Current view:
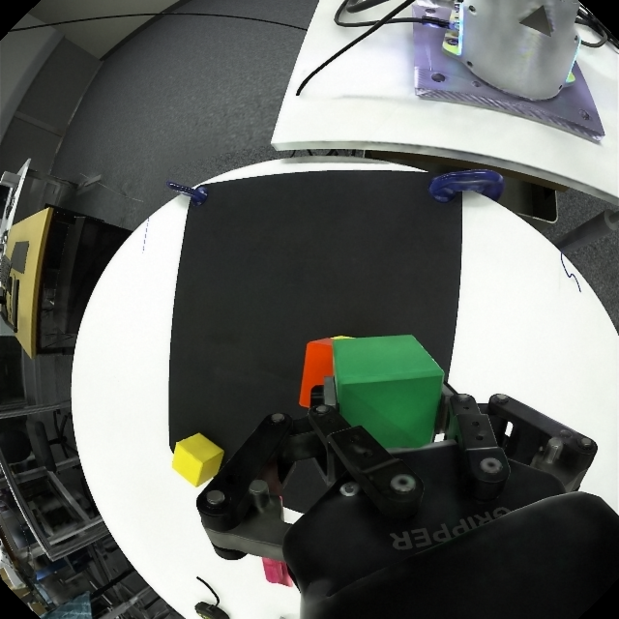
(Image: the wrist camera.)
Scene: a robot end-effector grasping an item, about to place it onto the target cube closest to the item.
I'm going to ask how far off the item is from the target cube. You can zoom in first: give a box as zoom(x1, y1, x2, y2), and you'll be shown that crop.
zoom(250, 270, 510, 530)
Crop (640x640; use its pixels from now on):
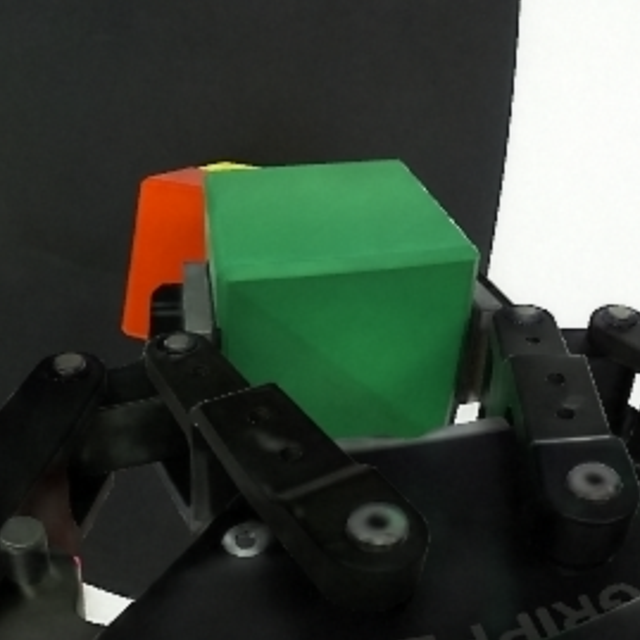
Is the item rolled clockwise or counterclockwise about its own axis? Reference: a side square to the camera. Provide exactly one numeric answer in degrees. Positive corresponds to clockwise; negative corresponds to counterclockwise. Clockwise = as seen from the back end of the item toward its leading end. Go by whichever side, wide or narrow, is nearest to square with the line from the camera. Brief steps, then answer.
Across its leading end, its midline runs from [206, 259] to [395, 245]
Square to the camera, that would run from [213, 287] to [392, 216]
So it's rolled about 20° clockwise
So: 20
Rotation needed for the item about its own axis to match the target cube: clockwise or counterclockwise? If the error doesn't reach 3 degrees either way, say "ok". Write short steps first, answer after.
Across its leading end, its midline runs from [206, 259] to [395, 245]
Matched to the target cube, that would run from [207, 247] to [393, 256]
So it's rolled about 8° counterclockwise
So: Clockwise
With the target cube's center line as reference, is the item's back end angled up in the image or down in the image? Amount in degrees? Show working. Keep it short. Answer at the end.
Leading end at [303, 253]
30 mm back along its center line: [328, 318]
If it were straight, that would be at [285, 278]
The difference has a component of 41.8 px down in the image
At about 4.5 px/mm, that's 41.8 / 4.5 = 9.3 mm
Its back end leans asin(9.3 / 30) = 18° that way, so its leading end points up in the image
So: 18 degrees down
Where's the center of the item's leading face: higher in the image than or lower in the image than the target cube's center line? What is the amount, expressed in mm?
10.6 mm higher
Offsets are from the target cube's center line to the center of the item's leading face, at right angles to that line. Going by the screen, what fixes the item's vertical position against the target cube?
Bring it lower
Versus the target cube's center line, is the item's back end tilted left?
No
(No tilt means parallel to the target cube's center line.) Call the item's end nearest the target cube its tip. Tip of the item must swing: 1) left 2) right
2
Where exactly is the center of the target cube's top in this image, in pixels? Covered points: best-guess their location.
[209, 274]
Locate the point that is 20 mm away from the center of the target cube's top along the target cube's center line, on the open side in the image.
[189, 290]
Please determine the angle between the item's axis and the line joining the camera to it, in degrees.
31
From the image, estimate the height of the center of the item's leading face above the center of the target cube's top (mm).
17.1
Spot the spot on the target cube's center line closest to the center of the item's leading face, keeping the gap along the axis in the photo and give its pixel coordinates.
[192, 287]
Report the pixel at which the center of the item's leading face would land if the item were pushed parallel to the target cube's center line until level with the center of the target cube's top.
[311, 242]
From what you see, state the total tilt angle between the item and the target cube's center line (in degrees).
26
